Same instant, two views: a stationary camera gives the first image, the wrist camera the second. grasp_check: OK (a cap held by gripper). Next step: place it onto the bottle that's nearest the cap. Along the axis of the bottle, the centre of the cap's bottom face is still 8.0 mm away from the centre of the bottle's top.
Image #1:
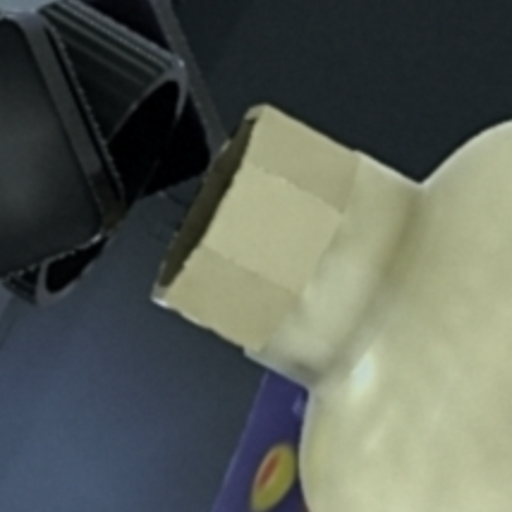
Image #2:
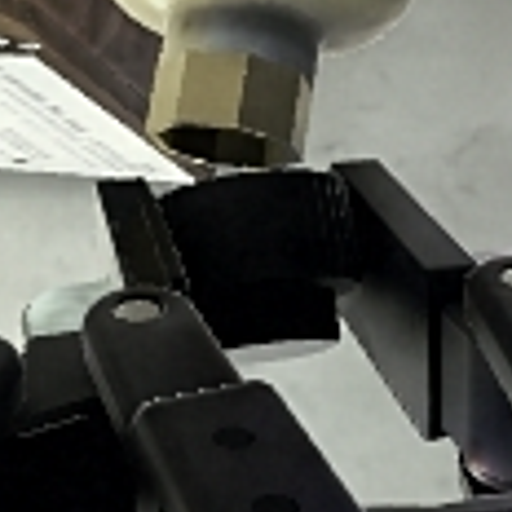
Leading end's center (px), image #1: [113, 187]
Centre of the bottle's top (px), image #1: [206, 202]
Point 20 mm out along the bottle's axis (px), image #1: [18, 100]
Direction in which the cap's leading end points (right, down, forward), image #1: [0.85, 0.50, -0.18]
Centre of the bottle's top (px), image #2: [223, 147]
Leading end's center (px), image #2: [241, 199]
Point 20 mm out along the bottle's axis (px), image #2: [201, 287]
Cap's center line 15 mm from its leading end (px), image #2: [260, 310]
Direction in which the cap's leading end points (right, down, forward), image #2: [-0.10, -0.93, 0.36]
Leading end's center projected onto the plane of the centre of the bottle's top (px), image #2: [250, 143]
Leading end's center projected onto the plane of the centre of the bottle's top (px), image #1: [187, 226]
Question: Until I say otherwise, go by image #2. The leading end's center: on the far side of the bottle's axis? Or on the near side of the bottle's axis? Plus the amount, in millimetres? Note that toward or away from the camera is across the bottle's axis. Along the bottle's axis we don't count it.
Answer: 3.7 mm to the near side
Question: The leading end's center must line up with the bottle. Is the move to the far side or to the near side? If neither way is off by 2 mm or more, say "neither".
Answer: Far side
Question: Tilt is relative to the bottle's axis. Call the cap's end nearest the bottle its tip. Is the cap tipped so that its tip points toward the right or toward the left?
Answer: Its tip points toward the left.
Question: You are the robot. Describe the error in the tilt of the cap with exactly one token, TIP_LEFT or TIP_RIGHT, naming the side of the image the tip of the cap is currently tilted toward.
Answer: TIP_LEFT
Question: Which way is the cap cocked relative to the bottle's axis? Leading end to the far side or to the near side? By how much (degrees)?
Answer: 1° to the far side
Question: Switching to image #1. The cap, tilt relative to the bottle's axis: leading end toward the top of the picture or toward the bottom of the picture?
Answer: Down
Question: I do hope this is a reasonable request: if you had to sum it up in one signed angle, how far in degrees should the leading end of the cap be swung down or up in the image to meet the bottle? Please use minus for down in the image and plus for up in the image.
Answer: +2°
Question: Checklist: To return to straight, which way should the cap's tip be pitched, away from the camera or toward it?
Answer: The tip should be pitched 18° away from the camera.
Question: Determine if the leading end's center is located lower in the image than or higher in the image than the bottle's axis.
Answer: Lower
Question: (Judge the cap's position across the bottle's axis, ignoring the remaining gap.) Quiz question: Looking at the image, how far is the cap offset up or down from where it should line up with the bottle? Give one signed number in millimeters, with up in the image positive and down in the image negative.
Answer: -2.9 mm
